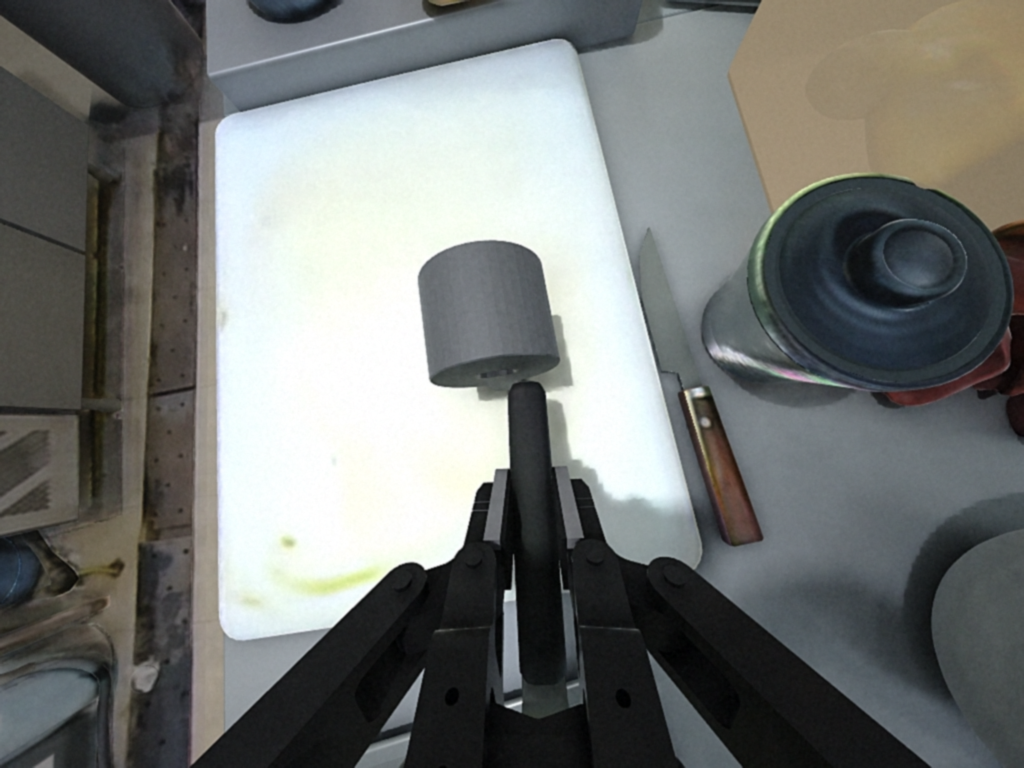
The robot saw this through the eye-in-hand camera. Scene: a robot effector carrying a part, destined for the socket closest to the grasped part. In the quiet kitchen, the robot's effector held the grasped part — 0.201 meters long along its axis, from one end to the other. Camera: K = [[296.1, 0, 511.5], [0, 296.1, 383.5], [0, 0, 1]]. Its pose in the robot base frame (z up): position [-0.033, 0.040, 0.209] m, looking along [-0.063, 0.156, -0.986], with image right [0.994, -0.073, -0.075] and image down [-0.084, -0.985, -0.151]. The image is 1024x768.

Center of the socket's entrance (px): (496, 373)
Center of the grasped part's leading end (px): (525, 383)
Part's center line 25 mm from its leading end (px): (529, 437)
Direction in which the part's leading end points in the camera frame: [-0.04, -0.91, 0.40]
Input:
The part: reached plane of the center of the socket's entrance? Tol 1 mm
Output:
No
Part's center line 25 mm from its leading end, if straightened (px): (535, 438)
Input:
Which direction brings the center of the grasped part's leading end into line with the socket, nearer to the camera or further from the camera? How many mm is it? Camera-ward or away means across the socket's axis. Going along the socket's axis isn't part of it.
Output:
Unclear from this view: probably between 0 mm and 10 mm further. A closer look or another angle would help.
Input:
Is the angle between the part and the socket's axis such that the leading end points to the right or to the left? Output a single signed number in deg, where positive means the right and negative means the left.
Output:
6
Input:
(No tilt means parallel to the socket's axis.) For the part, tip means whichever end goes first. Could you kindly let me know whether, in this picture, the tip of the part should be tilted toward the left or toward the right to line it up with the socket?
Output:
The tip should be tilted toward the left.
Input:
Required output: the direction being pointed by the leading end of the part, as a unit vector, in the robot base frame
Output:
[0.01, 0.97, -0.26]
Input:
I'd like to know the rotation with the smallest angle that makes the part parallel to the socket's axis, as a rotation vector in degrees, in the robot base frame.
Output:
[15, 1, 6]
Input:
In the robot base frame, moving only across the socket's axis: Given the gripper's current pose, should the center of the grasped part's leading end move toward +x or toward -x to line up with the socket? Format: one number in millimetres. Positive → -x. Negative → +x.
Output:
13
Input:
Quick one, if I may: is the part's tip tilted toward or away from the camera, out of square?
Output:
Away
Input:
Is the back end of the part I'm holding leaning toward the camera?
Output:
Yes.
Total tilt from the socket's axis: 16 degrees
